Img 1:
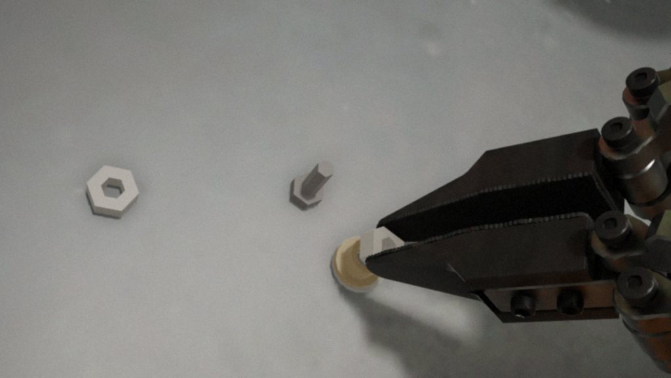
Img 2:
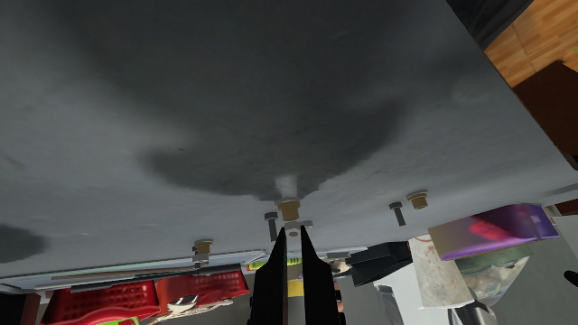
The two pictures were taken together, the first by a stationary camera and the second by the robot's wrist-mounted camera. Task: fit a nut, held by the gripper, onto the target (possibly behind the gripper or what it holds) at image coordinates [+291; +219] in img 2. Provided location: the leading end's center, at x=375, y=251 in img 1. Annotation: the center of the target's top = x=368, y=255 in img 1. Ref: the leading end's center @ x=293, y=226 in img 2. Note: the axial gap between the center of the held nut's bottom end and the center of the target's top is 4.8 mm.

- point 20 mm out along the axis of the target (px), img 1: x=399, y=233
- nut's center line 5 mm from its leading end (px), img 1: x=389, y=247
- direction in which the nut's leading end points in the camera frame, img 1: [-0.66, 0.26, 0.70]
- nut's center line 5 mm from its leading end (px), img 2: x=293, y=234
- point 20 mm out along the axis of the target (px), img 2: x=297, y=253
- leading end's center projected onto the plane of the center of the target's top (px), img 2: x=291, y=218
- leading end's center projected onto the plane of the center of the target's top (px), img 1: x=368, y=256

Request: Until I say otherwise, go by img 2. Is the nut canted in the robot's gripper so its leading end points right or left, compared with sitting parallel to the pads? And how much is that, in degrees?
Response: Can't tell exactly from this view: somewhere between 25° left and 4° right. I'd look again from closer, or from another side.

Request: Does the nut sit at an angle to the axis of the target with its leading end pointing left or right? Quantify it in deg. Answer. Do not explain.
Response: 7° right

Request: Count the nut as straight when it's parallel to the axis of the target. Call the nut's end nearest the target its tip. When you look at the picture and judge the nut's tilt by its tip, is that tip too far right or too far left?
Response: The tip is too far right.

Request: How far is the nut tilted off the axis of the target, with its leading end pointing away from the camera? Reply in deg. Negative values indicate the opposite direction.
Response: 21

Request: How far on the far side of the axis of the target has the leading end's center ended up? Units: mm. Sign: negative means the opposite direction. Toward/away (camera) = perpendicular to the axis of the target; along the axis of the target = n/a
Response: 0.0

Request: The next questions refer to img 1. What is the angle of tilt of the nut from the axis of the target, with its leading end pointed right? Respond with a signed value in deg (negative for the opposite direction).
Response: -22

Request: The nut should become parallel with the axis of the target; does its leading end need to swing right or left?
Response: right
